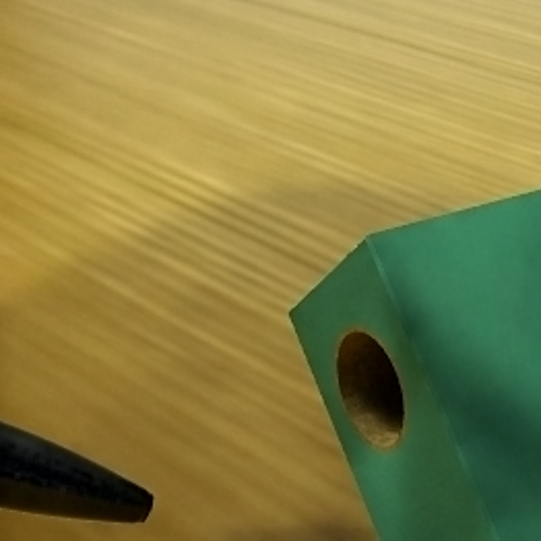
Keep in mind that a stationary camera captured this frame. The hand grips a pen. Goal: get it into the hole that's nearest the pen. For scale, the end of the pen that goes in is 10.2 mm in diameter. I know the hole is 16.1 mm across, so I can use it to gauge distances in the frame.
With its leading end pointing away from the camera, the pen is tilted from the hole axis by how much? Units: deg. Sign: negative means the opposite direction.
-2
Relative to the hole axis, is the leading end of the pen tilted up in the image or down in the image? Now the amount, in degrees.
Down, 36 deg
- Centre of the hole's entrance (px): [369, 388]
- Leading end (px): [151, 510]
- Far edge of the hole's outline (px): [342, 399]
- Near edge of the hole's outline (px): [397, 377]
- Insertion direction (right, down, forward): [0.75, -0.17, 0.64]
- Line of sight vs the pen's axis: 76 deg
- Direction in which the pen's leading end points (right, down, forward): [0.82, 0.40, 0.40]
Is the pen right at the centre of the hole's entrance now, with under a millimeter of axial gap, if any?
No
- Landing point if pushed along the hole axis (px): [383, 421]
